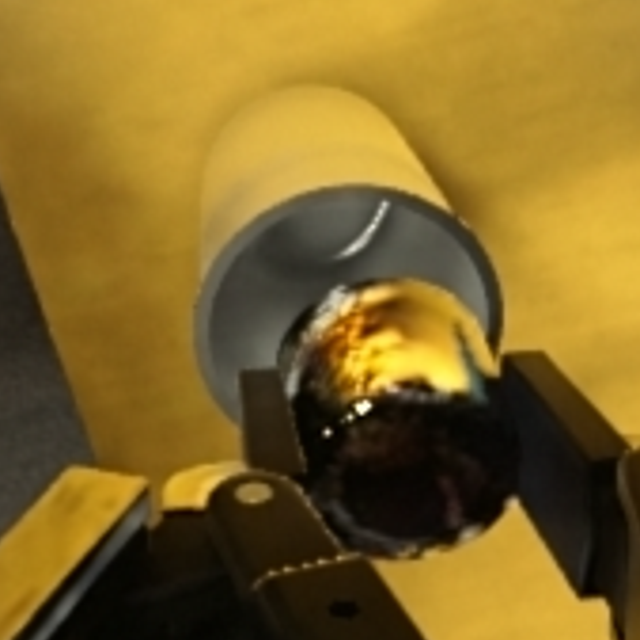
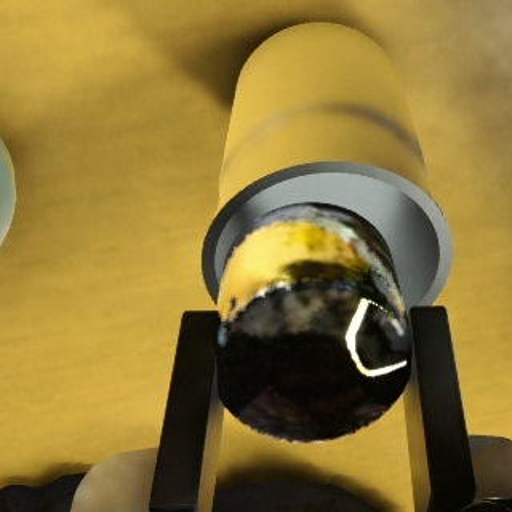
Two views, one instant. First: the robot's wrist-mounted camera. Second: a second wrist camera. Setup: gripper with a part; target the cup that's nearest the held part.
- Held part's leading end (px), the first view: (379, 362)
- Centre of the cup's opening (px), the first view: (347, 329)
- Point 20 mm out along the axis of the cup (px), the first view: (363, 384)
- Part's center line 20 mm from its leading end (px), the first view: (396, 437)
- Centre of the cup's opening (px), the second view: (329, 262)
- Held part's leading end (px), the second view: (309, 276)
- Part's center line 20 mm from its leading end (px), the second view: (313, 334)
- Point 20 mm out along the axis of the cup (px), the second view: (332, 327)
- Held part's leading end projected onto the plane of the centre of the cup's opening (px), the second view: (308, 252)
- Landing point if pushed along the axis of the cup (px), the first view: (372, 342)
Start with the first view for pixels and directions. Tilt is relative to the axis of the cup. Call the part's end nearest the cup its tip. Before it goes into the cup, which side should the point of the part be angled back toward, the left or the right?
It should be angled back toward the left.
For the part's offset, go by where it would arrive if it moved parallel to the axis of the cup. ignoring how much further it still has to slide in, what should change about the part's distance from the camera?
make it closer
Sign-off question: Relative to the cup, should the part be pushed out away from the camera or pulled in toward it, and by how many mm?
In toward the camera, 4.1 mm
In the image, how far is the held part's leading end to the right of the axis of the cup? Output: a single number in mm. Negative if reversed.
3.8
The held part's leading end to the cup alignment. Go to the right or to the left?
Left
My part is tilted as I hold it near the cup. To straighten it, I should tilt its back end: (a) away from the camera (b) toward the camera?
b
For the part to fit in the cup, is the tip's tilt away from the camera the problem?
No
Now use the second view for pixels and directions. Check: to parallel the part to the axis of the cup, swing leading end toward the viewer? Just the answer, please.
Yes
